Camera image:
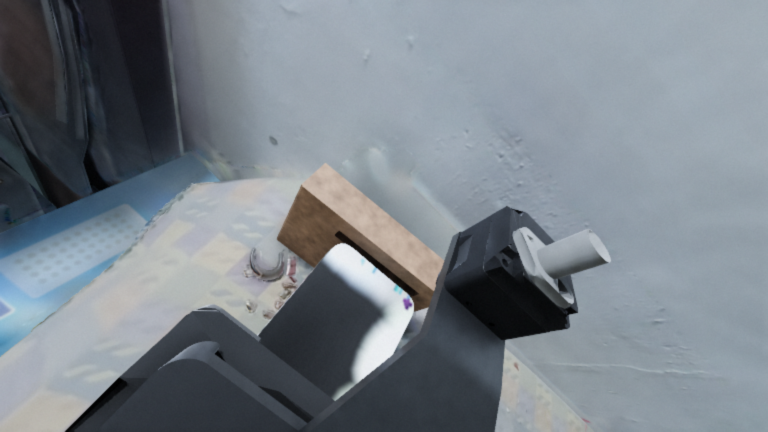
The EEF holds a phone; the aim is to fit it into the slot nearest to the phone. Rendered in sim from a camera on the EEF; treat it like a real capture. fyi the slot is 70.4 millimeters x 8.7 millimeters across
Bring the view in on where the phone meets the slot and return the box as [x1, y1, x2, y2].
[260, 200, 480, 420]
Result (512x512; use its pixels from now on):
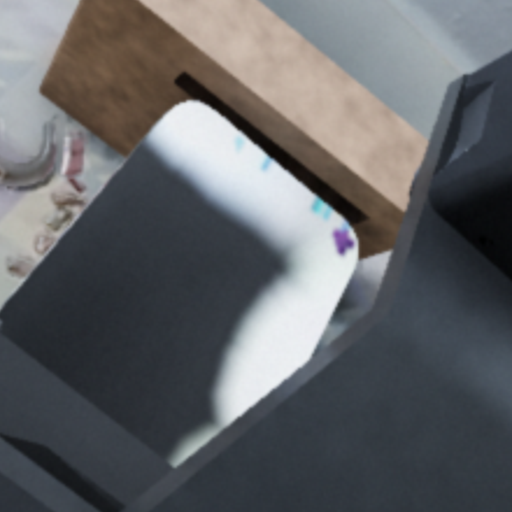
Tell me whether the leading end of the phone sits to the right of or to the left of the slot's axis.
right
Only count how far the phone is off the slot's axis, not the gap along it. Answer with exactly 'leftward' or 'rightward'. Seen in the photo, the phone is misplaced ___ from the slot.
rightward
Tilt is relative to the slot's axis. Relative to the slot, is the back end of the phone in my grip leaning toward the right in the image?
No
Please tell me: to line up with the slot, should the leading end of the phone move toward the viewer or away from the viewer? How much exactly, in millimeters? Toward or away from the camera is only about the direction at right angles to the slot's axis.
toward, 2 mm
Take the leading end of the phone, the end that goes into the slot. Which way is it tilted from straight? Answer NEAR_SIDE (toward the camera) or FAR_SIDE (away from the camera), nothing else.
NEAR_SIDE
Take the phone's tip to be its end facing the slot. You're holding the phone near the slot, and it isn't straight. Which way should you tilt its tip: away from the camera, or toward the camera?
away
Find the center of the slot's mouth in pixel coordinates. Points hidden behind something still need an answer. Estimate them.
(272, 150)
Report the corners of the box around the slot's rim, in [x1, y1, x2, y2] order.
[173, 70, 371, 225]
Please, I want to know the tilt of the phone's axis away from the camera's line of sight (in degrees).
66.8°
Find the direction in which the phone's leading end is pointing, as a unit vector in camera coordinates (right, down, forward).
[0.50, -0.66, 0.55]
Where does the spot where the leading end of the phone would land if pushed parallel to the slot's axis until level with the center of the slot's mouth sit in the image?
(280, 158)
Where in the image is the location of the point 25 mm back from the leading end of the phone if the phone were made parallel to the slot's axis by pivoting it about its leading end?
(234, 239)
